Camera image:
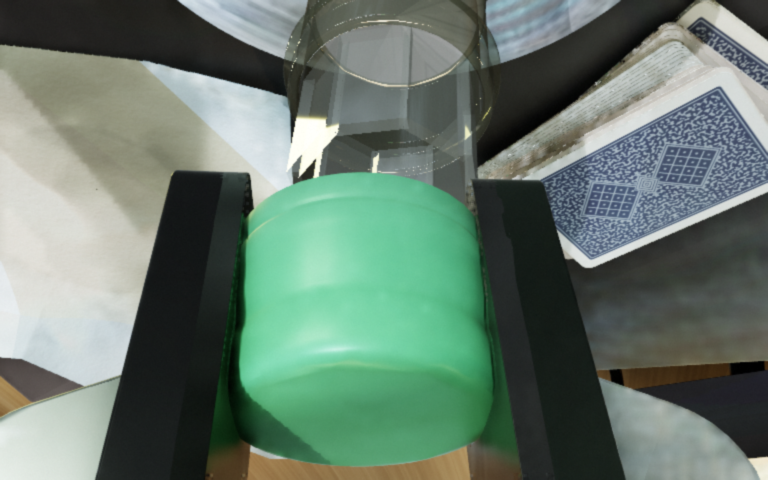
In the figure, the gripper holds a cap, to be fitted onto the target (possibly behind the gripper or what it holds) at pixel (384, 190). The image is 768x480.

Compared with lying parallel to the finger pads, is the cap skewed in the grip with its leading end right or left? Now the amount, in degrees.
0°
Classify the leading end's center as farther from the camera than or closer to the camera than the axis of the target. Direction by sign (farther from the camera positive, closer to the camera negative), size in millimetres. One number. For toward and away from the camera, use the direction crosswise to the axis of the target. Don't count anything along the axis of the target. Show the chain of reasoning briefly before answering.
Leading end at (361, 251), target at (384, 190)
Gap along the axis ≈ 5.4 mm
Pushed straight on, it lands at (364, 211)
Its miss has a component of 22.7 px farther from the camera
Scale that way ≈ 6.39 px/mm
Offset = 22.7 / 6.39 = 3.6 mm
Answer: 3.6
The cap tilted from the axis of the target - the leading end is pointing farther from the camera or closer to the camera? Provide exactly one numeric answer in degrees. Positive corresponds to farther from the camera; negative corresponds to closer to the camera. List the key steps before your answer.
Leading end at (361, 251)
10 mm back along its center line: (361, 337)
If it were straight, that would be at (354, 333)
The difference has a component of 3.3 px farther from the camera
At about 5.67 px/mm, that's 3.3 / 5.67 = 0.6 mm
Its back end leans asin(0.6 / 10) = 3° that way, so its leading end points closer to the camera
Answer: -3
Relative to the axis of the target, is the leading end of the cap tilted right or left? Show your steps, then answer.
Leading end at (361, 251)
10 mm back along its center line: (361, 337)
If it were straight, that would be at (354, 333)
The difference has a component of 7.5 px right
At about 10.55 px/mm, that's 7.5 / 10.55 = 0.7 mm
Its back end leans asin(0.7 / 10) = 4° that way, so its leading end points left
Answer: Left
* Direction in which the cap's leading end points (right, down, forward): [-0.02, -0.81, 0.59]
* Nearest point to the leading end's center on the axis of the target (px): (381, 230)
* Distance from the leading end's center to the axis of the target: 4.0 mm
